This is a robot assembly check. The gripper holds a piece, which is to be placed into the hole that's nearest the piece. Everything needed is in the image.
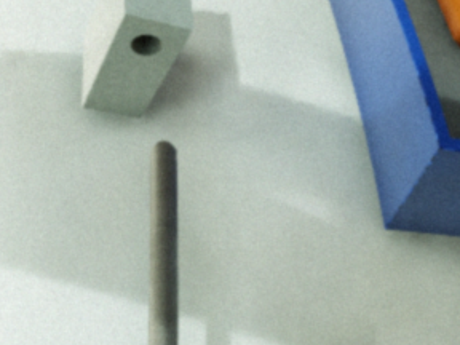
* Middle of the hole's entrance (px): (146, 45)
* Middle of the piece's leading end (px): (163, 145)
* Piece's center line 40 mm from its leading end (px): (163, 293)
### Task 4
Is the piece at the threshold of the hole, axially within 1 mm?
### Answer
No
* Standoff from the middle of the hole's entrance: 34.3 mm
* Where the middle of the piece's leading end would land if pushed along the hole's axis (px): (159, 45)
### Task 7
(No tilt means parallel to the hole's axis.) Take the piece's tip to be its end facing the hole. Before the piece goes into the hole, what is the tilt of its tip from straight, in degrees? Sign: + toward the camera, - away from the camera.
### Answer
-3°
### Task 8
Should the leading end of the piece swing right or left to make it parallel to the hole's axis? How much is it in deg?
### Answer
Left, 1 degree
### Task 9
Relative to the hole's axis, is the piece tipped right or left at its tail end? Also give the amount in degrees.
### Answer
Left, 1 degree
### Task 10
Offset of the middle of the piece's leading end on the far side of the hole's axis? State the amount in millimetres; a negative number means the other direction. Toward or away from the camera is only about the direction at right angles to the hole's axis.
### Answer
0.0
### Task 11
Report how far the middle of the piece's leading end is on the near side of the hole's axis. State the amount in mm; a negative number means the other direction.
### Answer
0.0
